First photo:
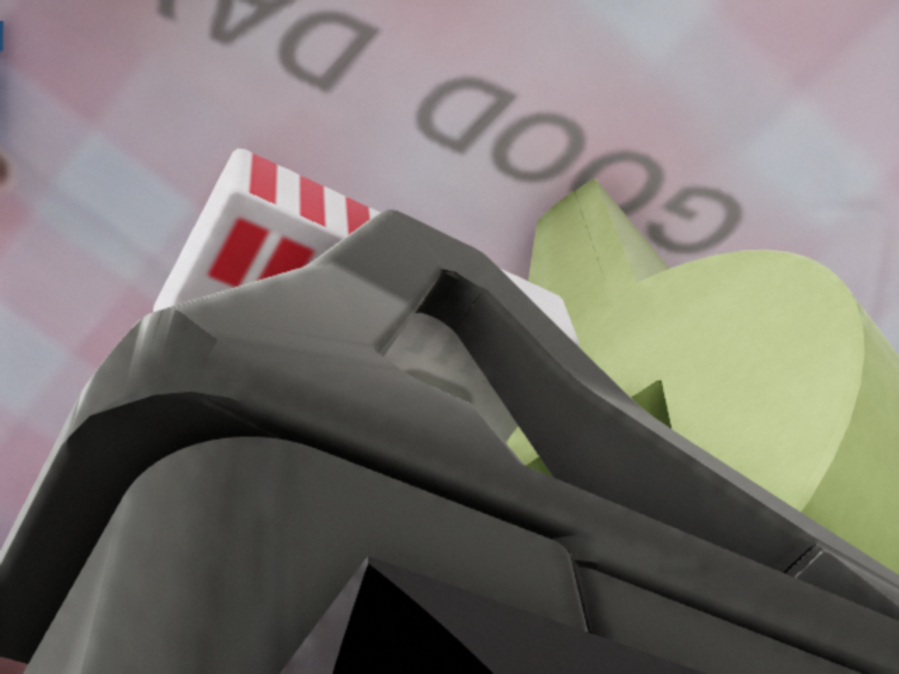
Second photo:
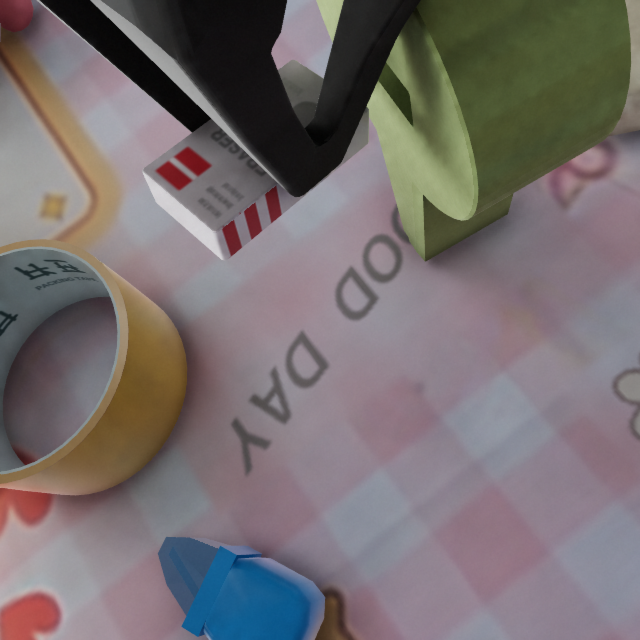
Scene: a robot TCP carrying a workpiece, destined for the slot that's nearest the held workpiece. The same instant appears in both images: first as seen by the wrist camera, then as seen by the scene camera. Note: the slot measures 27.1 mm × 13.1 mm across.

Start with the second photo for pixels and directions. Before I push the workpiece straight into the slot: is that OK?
Not yet. Swing the workpiece's back end 6° toward the top of the picture and 21° further from the camera, pivoting on its leading end. Twist it 2° clockwise, as seen from its back end. Then guide it straight in.
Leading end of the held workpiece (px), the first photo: [520, 391]
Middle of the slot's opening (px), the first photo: [583, 455]
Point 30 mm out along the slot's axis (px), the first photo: [439, 302]
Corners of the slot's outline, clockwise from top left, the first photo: [507, 477], [661, 377], [672, 431], [505, 534]
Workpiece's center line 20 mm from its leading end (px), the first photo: [386, 335]
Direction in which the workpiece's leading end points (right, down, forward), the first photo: [0.85, 0.36, 0.38]
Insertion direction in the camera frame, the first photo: [0.65, 0.68, 0.33]
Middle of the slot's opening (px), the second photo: [382, 72]
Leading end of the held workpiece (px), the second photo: [331, 99]
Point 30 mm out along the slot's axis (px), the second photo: [273, 136]
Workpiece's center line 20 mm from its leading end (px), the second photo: [270, 147]
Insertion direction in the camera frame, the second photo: [0.87, -0.50, -0.02]
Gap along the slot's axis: 13.7 mm
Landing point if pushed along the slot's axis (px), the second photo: [382, 70]
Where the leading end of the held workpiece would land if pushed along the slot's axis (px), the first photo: [584, 459]

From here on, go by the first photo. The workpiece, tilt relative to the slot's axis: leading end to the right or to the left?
Right

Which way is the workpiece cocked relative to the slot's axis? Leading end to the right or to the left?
Right
